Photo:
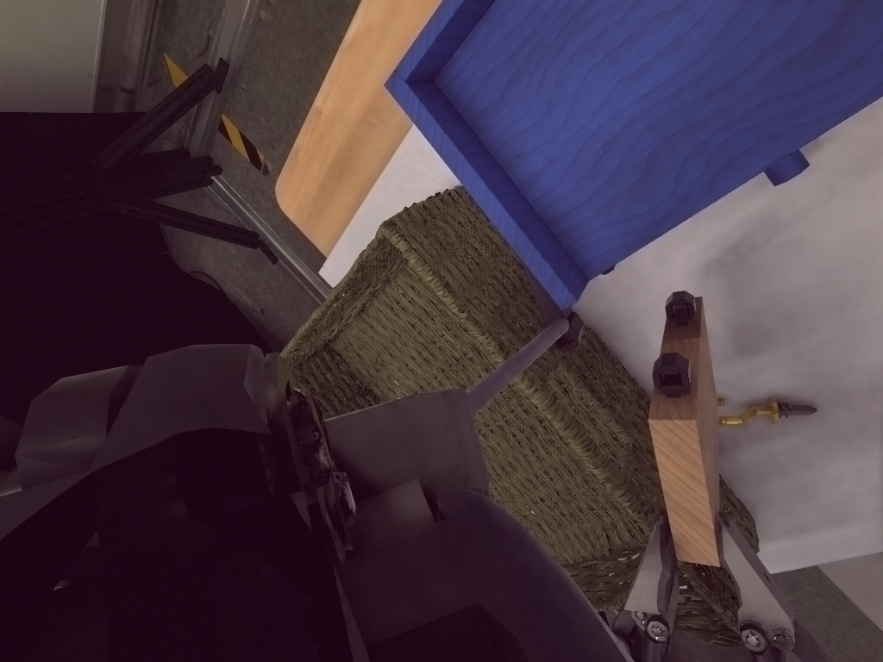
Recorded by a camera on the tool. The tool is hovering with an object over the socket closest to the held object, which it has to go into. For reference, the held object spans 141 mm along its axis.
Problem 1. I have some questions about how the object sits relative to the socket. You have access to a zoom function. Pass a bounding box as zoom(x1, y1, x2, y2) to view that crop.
zoom(500, 260, 620, 380)
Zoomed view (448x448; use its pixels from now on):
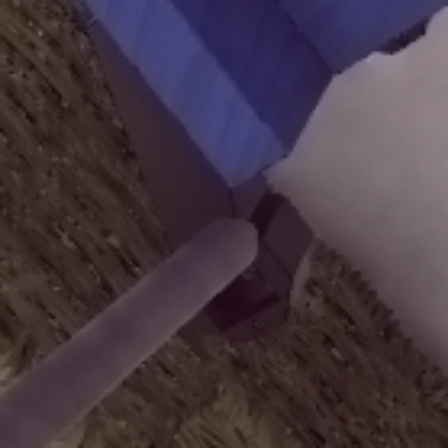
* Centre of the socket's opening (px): [228, 287]
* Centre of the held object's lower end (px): [242, 232]
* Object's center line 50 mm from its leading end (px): [50, 398]
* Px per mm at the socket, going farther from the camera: 7.5
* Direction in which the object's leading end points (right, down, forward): [0.55, -0.31, 0.78]
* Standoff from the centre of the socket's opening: 3.2 mm
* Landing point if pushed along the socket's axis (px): [249, 220]
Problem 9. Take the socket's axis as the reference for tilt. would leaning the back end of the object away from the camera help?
yes
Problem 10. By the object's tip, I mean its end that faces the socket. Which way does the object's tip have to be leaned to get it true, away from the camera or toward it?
Toward
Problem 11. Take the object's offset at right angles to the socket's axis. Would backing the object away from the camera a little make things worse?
No
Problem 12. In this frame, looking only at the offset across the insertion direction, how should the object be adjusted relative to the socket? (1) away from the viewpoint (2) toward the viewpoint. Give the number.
1
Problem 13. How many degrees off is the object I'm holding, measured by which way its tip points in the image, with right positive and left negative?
8°
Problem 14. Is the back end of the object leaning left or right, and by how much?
Left, 8°
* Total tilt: 10 degrees
